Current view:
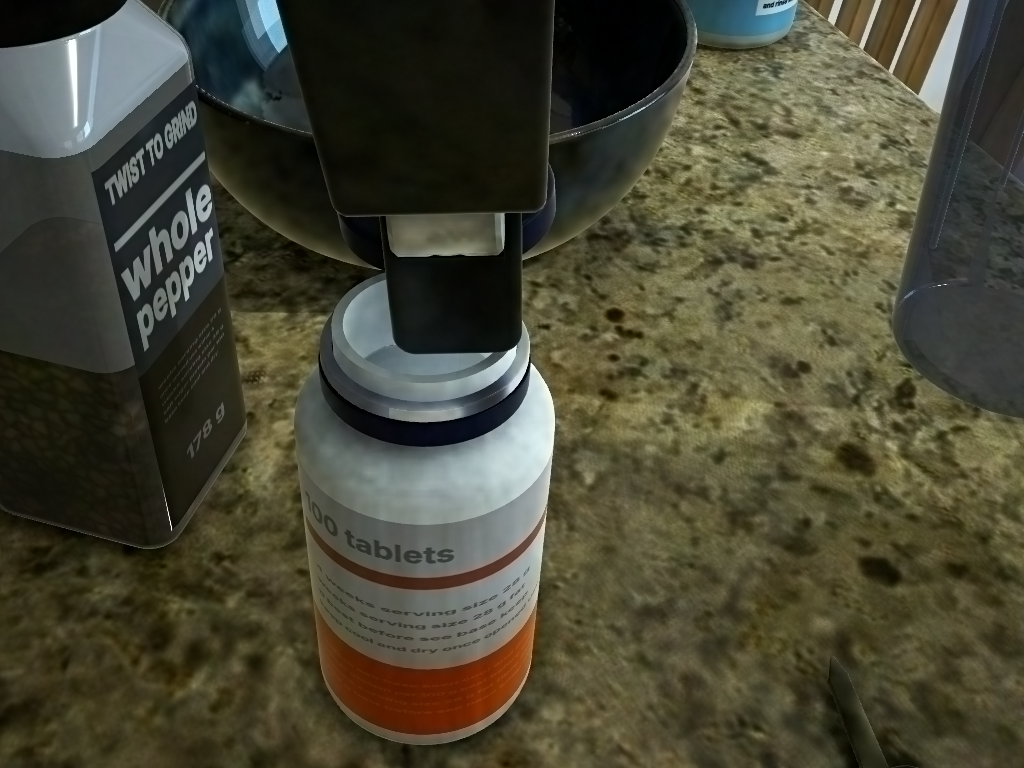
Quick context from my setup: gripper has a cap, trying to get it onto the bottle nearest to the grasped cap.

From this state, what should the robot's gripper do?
Swing the cap's upper end 6.7 degrees right, pivoting on its lower end. Shift the cap 4 mm left and 14 mm toward the camera. Then slide it straight on.
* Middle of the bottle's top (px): (425, 321)
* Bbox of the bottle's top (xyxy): [331, 267, 517, 383]
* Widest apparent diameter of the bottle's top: 187 px
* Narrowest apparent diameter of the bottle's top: 116 px
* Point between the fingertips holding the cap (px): (461, 269)
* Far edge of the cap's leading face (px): (447, 156)
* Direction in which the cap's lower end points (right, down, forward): [0.07, 0.73, 0.68]
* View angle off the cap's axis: 56.2 degrees
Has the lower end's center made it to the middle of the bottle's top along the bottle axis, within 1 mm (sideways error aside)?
No
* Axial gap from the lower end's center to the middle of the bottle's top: 14 mm
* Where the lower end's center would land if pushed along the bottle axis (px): (447, 275)
